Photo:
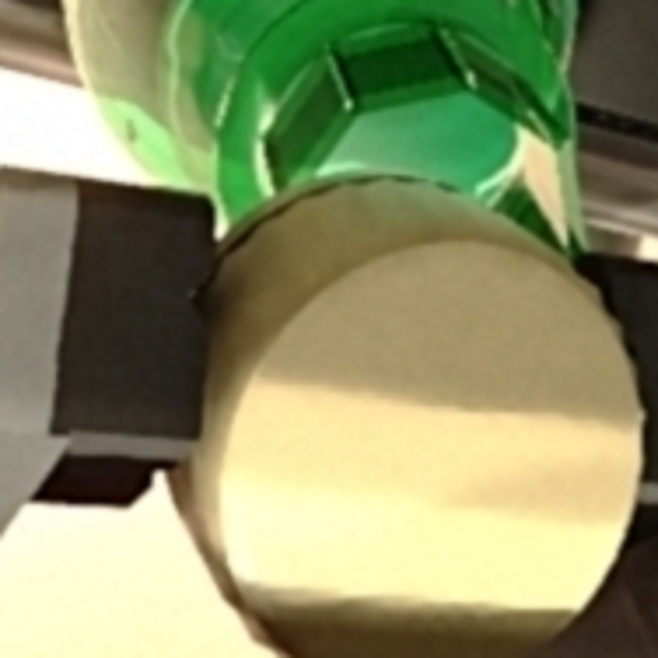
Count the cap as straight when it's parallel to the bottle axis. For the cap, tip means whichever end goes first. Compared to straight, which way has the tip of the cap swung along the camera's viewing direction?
Away from the camera
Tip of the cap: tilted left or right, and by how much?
Left by 11°
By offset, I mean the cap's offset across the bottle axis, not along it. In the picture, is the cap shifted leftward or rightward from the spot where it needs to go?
It's shifted leftward.
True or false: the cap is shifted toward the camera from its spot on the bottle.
False
